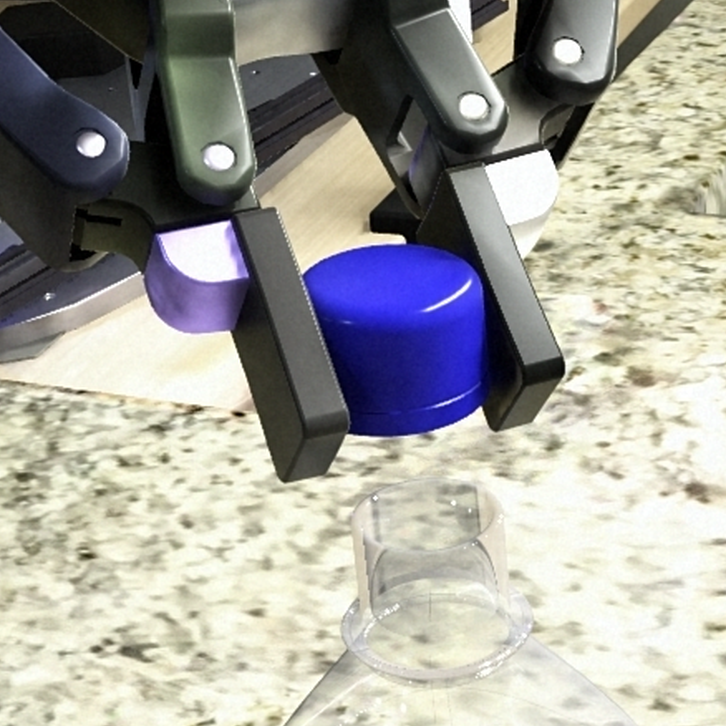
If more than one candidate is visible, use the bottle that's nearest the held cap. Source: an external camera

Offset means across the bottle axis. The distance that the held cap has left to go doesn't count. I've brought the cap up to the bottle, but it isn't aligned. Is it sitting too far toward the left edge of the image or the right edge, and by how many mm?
The left edge, 4 mm
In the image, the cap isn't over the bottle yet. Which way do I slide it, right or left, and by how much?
Right, 4 mm
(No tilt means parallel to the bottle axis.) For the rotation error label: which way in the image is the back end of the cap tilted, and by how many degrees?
Right, 2°
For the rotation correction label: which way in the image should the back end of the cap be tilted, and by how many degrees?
Left, 2°
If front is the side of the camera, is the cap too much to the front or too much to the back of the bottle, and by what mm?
Too much to the front, 10 mm.
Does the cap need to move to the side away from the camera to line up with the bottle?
Yes
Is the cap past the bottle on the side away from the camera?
No
